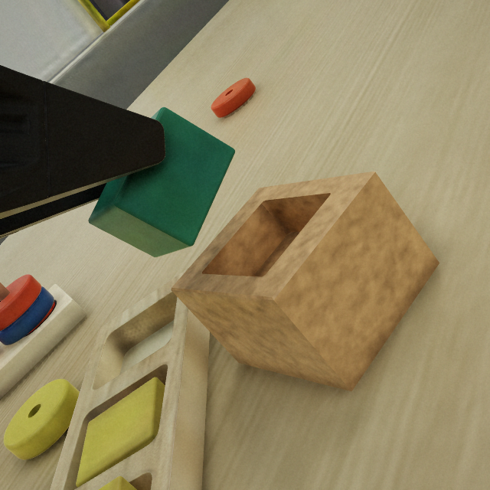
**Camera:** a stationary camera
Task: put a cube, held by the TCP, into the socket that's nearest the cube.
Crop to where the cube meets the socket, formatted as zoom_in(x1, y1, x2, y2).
zoom_in(90, 110, 390, 410)
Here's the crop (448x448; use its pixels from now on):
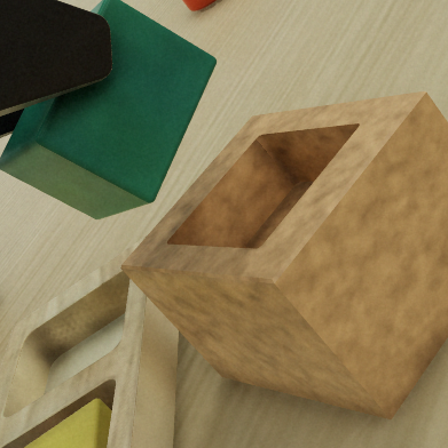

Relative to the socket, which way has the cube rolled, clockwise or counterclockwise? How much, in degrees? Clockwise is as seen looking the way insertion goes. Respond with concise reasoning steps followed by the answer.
Across its leading end, its midline runs from x=124, y=214 to x=187, y=77
Matched to the socket, that would run from x=124, y=214 to x=187, y=77
So it's rolled about 0°
=> 0 degrees

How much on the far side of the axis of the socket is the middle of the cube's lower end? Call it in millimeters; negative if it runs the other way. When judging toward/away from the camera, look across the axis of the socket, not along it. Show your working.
Leading end at x=156, y=144, socket at x=259, y=185
Gap along the axis ≈ 18.8 mm
Pushed straight in, it lands at x=213, y=210
Its miss has a component of 11.1 px away from the camera
Scale that way ≈ 1.8 px/mm
Offset = 11.1 / 1.8 = 6.2 mm
=> 6.2

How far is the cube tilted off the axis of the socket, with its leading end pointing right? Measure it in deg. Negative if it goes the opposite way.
20

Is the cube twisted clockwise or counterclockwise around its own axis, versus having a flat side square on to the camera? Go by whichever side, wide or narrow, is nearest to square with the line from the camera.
counterclockwise
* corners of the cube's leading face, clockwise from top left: x=158, y=94, x=220, y=58, x=154, y=204, x=98, y=222
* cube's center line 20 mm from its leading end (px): x=69, y=95
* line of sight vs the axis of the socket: 68 degrees
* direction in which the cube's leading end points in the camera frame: [0.83, 0.46, 0.33]
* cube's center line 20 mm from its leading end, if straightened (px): x=92, y=69
